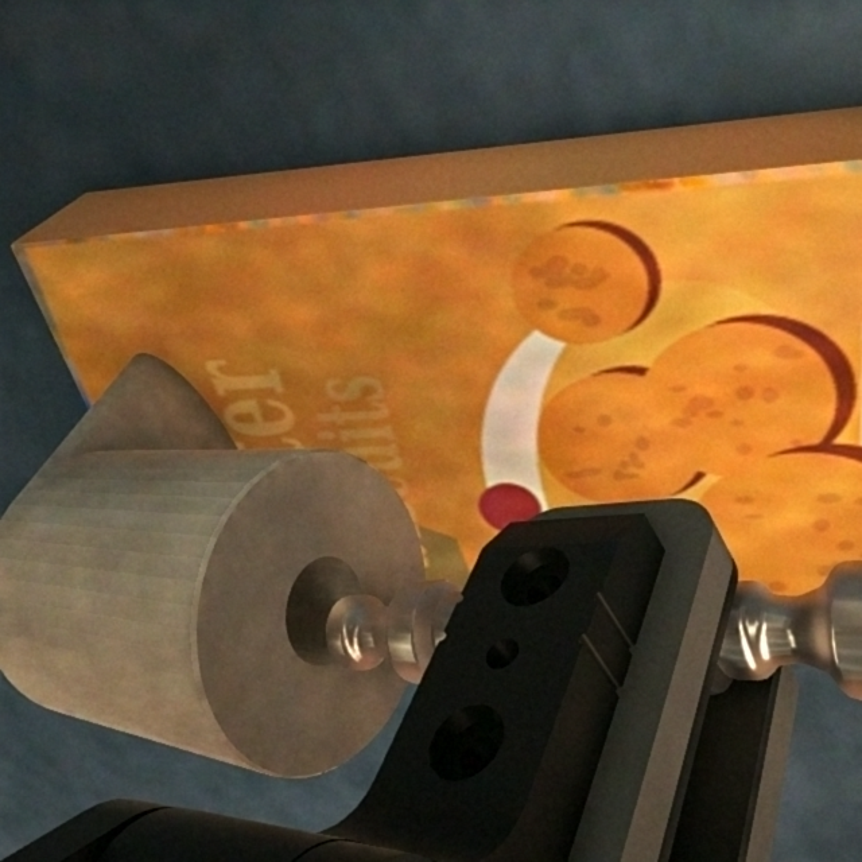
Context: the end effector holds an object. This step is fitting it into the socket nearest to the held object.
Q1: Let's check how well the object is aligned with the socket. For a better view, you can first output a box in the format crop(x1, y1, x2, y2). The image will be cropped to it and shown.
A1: crop(220, 480, 510, 770)
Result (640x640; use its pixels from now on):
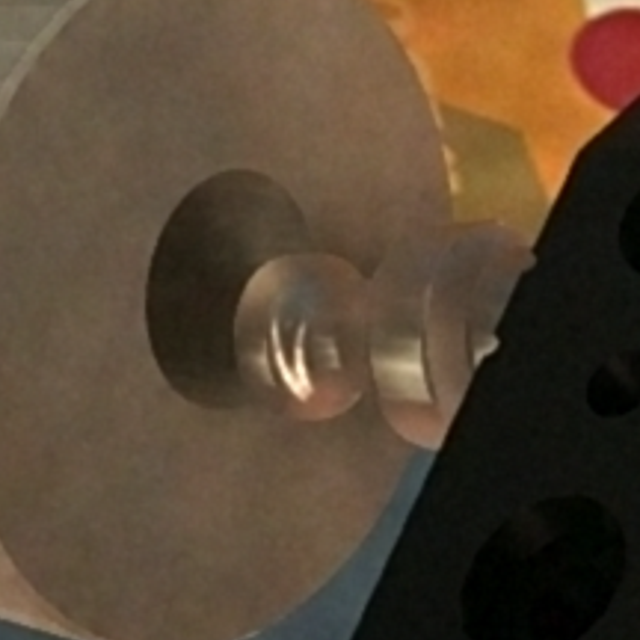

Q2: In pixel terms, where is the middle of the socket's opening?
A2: (234, 288)

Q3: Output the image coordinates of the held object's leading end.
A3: (274, 335)

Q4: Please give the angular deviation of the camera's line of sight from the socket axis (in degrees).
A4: 46

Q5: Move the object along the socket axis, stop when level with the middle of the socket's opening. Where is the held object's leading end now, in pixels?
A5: (267, 334)

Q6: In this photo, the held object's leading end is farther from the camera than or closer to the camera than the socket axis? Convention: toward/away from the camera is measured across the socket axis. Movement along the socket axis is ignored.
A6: Farther

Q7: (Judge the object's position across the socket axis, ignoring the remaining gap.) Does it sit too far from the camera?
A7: Yes.

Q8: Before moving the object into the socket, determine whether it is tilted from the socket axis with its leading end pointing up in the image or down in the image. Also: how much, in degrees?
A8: 6 deg down

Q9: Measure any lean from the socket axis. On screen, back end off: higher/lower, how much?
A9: Higher, 6°

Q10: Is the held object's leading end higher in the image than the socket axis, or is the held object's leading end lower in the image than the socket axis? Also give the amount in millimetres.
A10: 2.3 mm lower

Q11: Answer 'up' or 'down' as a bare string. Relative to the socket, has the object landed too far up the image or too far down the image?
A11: down
